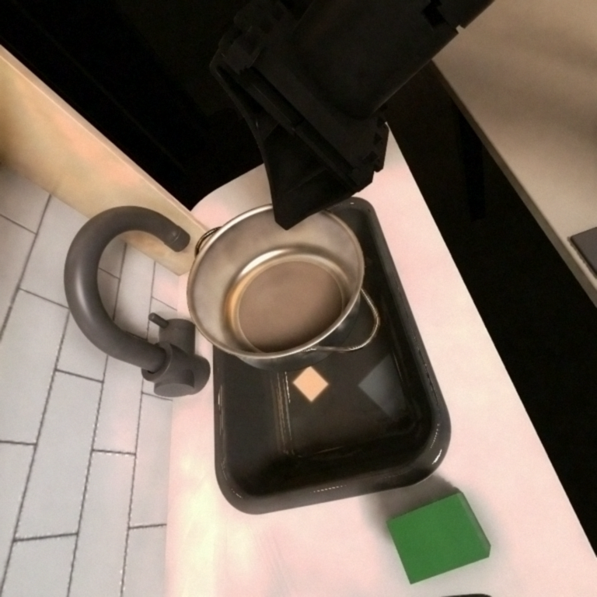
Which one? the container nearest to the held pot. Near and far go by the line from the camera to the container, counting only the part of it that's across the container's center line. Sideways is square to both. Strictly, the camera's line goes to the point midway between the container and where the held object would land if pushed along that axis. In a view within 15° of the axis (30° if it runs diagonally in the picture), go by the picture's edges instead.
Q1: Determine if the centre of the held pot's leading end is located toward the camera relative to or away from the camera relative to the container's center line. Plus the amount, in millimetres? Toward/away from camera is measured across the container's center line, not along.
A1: Away, 10.1 mm
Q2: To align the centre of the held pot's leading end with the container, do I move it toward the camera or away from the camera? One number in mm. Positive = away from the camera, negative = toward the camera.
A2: -10.1
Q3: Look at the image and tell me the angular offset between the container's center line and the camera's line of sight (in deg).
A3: 34°
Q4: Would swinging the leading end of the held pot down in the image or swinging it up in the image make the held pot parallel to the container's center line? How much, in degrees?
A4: Up, 11°
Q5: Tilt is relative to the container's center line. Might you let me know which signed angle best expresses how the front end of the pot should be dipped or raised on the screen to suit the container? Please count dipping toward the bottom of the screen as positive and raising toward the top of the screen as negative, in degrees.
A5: -11°
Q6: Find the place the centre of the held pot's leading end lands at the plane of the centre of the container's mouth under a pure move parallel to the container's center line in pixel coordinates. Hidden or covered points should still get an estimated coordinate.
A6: x=301, y=315
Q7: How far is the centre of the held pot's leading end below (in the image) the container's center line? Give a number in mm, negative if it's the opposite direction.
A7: -11.2
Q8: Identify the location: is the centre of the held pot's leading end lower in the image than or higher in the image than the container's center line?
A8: Higher
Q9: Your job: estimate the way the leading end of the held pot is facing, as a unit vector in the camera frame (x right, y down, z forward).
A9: [0.21, 0.47, 0.86]
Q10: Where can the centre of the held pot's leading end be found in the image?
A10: x=289, y=305
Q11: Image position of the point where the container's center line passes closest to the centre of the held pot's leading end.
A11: x=288, y=323
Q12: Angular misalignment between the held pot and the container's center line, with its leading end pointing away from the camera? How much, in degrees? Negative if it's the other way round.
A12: 10
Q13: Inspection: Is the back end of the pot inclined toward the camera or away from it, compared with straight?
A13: The back end is inclined 10° toward the camera.
